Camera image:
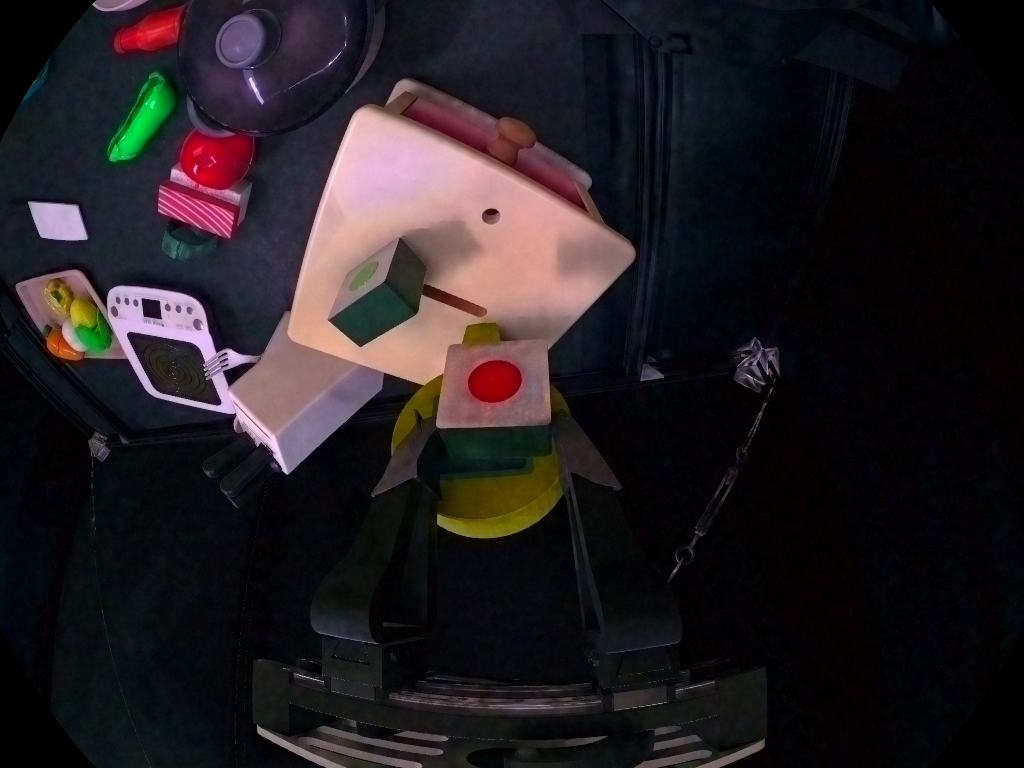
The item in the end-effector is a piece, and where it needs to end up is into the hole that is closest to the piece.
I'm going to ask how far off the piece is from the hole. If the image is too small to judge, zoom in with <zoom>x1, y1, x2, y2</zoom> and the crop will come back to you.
<zoom>380, 330, 610, 560</zoom>
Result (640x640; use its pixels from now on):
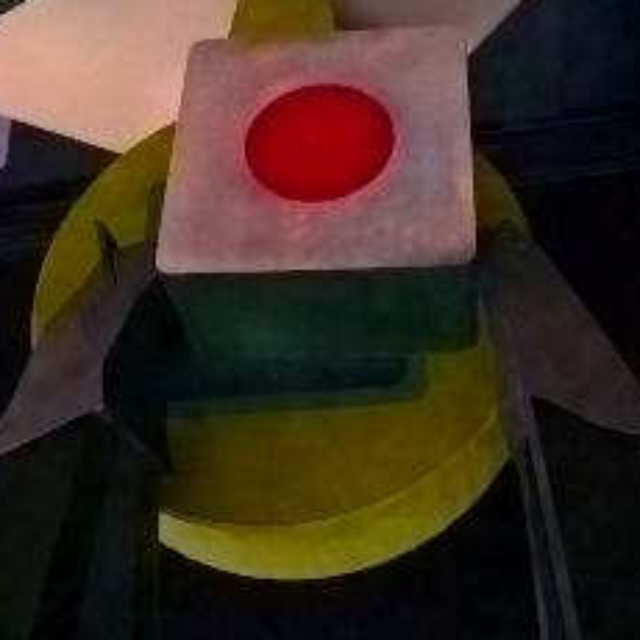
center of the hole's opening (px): (276,282)
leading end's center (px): (338,237)
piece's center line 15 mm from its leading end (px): (325,171)
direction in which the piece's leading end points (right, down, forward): [0.09, 0.62, 0.78]
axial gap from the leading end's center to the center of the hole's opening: 0.0216 m
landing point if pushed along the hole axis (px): (355,316)
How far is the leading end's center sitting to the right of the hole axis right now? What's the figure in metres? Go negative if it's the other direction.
+0.0105
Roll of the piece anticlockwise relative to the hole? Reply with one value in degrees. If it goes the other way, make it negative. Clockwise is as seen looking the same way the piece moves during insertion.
-3
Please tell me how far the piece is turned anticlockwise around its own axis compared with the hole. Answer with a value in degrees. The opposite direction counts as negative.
-3
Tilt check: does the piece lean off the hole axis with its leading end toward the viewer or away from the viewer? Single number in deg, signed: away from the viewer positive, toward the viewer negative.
0
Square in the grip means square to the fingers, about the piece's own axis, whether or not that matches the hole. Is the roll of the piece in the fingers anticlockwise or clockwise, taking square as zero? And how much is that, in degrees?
2° clockwise
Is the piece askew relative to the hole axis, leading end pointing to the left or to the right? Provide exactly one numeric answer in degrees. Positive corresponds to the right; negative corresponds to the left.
0
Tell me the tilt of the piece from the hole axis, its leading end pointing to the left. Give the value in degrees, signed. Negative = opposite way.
0
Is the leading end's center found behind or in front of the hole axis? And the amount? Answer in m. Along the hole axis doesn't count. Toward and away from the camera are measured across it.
0.0096 m in front
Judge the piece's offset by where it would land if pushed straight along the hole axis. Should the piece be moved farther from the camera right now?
Yes
